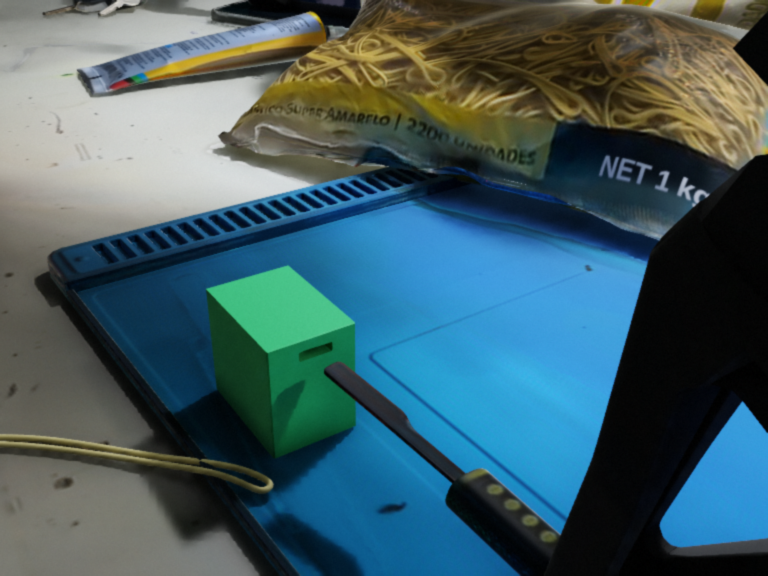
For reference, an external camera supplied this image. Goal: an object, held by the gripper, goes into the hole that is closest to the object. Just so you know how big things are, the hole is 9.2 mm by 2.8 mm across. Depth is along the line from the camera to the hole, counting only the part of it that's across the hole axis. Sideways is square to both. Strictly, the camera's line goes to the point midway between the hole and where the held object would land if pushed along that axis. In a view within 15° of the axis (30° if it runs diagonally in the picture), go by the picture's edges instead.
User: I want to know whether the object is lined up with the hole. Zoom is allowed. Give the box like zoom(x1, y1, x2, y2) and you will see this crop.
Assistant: zoom(280, 300, 460, 480)
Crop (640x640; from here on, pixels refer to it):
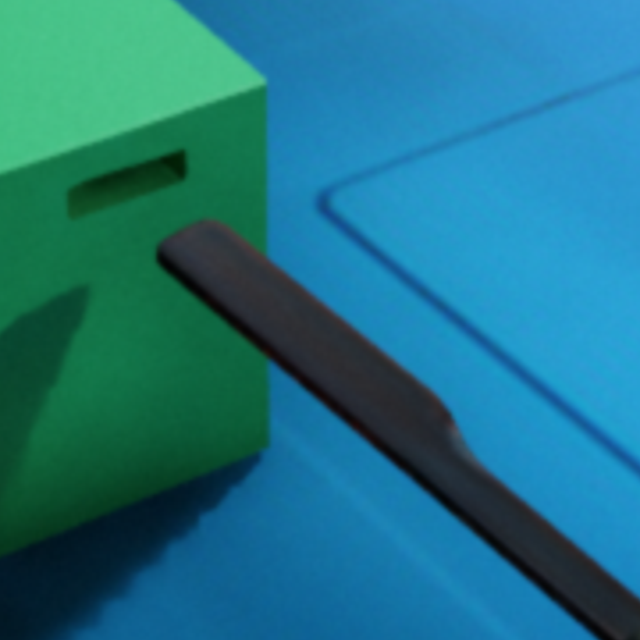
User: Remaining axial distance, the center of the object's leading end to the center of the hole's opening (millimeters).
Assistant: 7.0 mm
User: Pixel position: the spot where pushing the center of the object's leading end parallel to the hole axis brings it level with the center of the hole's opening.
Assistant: [125, 179]
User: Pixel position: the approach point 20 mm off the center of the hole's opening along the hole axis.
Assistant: [287, 336]
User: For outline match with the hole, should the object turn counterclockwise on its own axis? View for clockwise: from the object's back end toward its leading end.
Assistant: yes
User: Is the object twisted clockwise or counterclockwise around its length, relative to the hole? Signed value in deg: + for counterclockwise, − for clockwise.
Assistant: -11
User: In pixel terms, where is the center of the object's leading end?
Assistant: [179, 230]
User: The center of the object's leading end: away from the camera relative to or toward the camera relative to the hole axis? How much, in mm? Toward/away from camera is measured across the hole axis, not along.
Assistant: 0.4 mm toward
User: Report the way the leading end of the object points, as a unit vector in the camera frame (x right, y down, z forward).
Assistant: [-0.64, -0.49, 0.59]
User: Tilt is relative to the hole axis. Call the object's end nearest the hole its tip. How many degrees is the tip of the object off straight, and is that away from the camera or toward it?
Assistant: 10°, toward the camera
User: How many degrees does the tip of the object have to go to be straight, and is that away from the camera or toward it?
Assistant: 10°, away from the camera
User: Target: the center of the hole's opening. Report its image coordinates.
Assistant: [127, 183]
